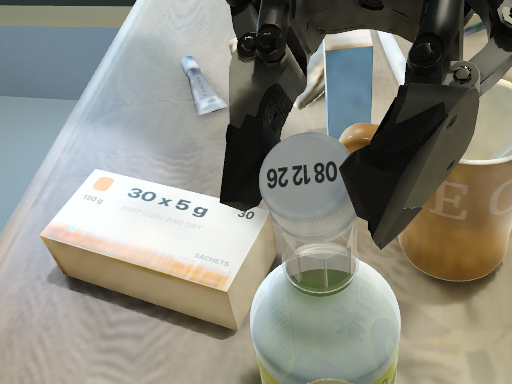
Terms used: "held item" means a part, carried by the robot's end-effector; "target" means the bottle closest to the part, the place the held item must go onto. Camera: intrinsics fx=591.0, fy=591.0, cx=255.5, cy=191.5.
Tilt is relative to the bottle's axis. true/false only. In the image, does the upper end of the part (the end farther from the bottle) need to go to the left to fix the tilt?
false
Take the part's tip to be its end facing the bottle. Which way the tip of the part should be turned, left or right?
It should be turned to the left.
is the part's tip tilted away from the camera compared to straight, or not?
yes
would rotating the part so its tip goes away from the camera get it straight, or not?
no
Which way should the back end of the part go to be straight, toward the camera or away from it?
Away from the camera, by 22°.
